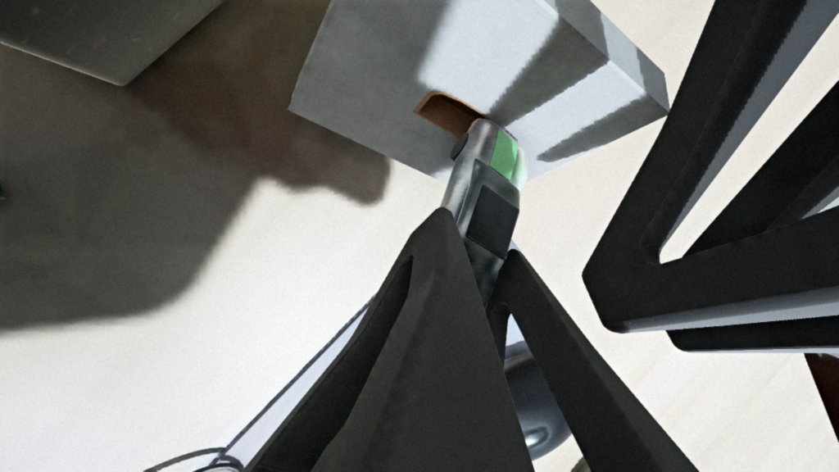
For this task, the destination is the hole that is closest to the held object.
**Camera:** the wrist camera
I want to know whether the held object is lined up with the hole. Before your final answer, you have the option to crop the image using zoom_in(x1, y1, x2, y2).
zoom_in(390, 60, 650, 320)
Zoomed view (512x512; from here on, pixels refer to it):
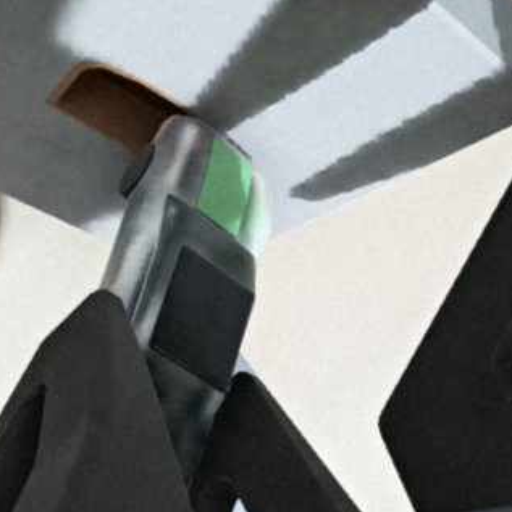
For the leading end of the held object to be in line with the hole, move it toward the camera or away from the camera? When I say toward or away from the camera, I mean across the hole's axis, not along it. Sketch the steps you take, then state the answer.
Leading end at [221, 146], hole at [139, 119]
Gap along the axis ≈ 1.4 mm
Pushed straight in, it lands at [221, 138]
Its miss has a component of 16.0 px away from the camera
Scale that way ≈ 4.2 px/mm
Offset = 16.0 / 4.2 = 3.8 mm
Answer: Toward
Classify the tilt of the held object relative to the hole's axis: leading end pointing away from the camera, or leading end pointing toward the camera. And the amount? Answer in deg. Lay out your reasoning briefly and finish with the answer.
If it were straight, the held object would be seen about 52° from end-on
It's seen about 50° from end-on
Its back end leans 52 - 50 = 2° toward the camera, so its leading end points away from the camera
Answer: 2° away
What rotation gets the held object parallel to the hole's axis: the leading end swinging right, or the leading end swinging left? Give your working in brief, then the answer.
Leading end at [221, 146]
30 mm back along its center line: [168, 306]
If it were straight, that would be at [210, 316]
The difference has a component of 43.7 px left
At about 7.06 px/mm, that's 43.7 / 7.06 = 6.2 mm
Its back end leans asin(6.2 / 30) = 12° that way, so its leading end points right
Answer: Left
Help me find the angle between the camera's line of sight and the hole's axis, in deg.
50
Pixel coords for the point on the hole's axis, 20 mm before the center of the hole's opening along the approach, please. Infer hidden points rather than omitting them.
[127, 227]
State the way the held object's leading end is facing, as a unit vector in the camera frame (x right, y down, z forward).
[0.34, -0.87, 0.35]
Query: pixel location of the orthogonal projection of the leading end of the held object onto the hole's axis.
[138, 126]
